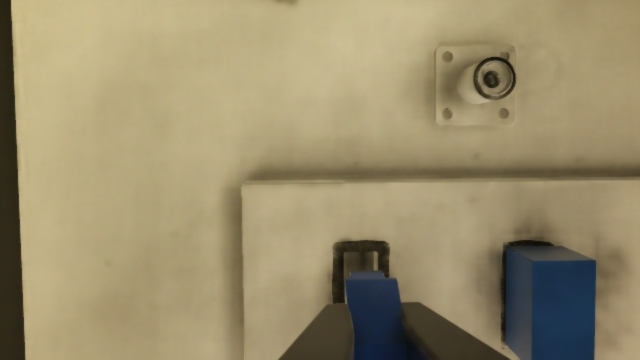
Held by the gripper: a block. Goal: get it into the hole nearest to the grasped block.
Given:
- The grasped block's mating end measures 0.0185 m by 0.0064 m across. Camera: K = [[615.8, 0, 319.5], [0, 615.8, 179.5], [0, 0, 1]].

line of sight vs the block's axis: 20°
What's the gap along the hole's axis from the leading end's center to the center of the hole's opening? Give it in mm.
Unclear when looking along the axis: about 3 to 18 mm. A side view would help.
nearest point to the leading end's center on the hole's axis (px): (364, 306)
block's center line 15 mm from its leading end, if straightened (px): (373, 339)
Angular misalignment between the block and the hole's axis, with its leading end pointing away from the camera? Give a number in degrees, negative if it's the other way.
-3
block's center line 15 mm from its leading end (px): (373, 345)
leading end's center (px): (366, 315)
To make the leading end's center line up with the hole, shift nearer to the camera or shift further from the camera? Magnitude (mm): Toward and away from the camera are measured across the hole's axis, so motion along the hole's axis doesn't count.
nearer, 1.9 mm
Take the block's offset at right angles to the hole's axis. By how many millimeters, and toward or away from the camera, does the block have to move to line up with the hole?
1.9 mm toward the camera.
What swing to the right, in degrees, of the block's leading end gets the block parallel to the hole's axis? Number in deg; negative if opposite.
-1
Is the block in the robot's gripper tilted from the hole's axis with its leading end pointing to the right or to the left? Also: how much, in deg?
right, 1°
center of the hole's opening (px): (361, 296)
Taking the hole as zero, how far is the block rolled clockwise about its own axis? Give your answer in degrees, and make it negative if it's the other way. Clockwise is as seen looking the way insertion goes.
0
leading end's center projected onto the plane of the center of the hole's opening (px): (363, 305)
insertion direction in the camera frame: [-0.01, -0.06, 1.00]
